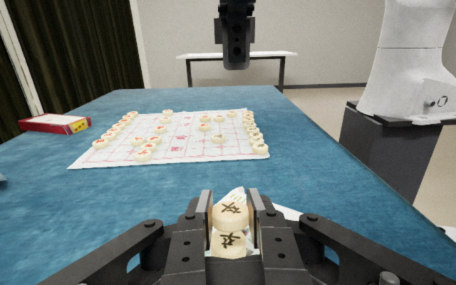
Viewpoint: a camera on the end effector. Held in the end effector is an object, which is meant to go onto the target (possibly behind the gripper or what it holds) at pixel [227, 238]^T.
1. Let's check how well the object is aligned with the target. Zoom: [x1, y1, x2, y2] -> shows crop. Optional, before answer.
[170, 180, 270, 280]
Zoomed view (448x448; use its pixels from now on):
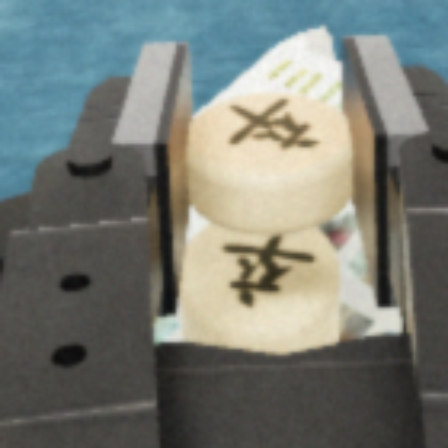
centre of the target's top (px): (258, 263)
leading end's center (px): (270, 188)
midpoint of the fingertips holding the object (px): (268, 119)
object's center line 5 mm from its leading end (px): (269, 158)
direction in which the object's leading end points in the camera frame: [0.03, 0.97, 0.22]
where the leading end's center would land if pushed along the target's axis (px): (272, 274)
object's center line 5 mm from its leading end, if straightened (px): (269, 162)
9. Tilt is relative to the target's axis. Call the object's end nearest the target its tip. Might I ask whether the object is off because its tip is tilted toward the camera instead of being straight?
Yes
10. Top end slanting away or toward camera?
away
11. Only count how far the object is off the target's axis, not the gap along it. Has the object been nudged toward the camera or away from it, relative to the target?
Toward it
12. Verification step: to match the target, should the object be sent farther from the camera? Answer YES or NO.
YES
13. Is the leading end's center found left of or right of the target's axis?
right
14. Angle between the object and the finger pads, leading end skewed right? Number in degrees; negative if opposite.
0
